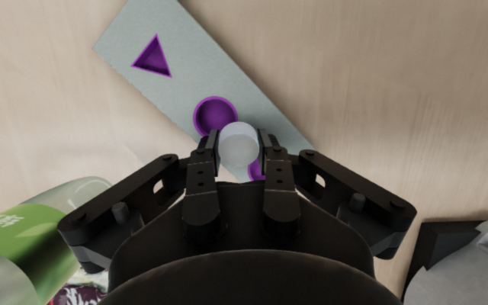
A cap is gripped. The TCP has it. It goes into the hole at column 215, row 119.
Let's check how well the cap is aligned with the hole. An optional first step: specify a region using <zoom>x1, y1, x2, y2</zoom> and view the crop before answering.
<zoom>170, 40, 310, 180</zoom>
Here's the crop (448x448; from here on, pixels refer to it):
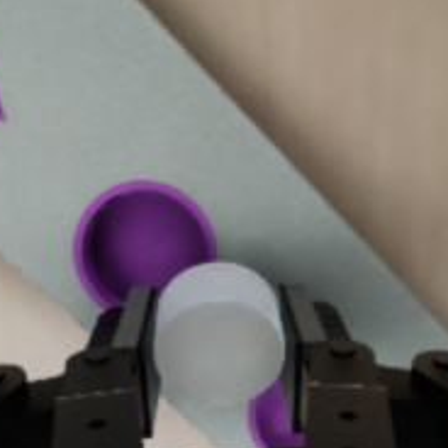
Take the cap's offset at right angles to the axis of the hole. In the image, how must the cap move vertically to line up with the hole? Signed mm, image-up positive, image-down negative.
+14.8 mm
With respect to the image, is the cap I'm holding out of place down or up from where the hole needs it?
down
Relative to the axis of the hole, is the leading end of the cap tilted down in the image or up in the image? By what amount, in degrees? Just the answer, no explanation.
Up, 19.0 degrees
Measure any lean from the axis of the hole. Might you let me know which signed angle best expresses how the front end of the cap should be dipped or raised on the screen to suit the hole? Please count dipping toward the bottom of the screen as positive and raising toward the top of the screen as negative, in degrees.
+19.0°
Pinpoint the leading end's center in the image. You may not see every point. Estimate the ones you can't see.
(218, 317)
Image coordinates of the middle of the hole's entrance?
(145, 254)
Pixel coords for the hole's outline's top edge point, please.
(142, 189)
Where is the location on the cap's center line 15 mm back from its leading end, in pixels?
(219, 350)
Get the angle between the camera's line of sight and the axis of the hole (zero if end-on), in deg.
8.4 degrees
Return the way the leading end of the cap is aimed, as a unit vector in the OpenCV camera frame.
[-0.04, -0.57, 0.82]
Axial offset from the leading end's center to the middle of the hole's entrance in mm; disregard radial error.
Unclear when looking along the axis: roughly 0 to 16 mm. A side view would help.
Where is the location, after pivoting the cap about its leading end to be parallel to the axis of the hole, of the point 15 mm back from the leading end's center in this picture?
(219, 330)
